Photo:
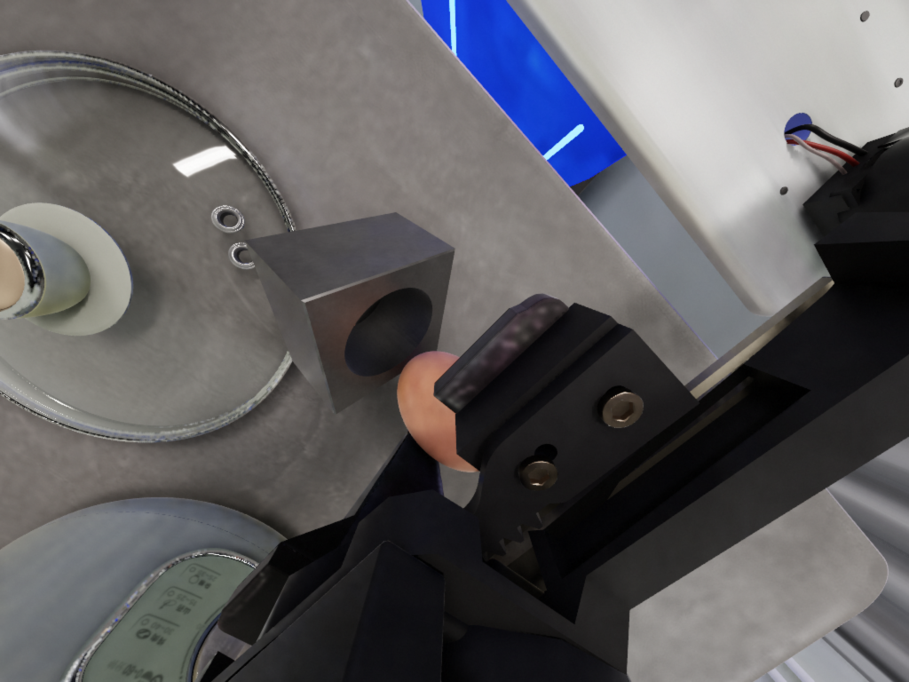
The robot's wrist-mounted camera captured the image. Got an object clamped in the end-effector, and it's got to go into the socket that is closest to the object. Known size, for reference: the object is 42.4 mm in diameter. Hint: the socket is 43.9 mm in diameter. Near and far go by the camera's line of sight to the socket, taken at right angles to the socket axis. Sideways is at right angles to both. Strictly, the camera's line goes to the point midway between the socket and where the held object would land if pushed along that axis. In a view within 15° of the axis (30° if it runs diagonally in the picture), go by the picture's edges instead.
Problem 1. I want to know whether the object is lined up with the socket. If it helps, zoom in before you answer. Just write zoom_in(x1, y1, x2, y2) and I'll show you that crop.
zoom_in(270, 210, 500, 440)
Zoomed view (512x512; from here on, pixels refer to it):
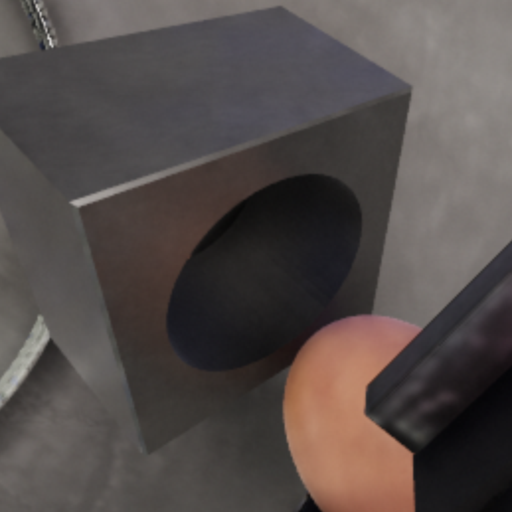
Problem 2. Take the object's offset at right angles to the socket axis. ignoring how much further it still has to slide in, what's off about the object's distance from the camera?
it's too far
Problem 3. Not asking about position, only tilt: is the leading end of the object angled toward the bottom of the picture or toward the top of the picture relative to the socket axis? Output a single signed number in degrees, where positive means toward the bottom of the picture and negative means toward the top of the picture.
-8.1
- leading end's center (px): (320, 337)
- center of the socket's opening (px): (275, 278)
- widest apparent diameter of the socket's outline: 240 px
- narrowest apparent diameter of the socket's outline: 138 px
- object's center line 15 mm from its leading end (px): (359, 386)
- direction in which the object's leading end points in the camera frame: [-0.62, -0.69, 0.37]
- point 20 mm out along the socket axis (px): (347, 343)
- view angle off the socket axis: 55.9 degrees
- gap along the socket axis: 1.0 mm
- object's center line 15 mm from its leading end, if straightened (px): (365, 378)
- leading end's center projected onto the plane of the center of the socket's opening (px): (318, 334)
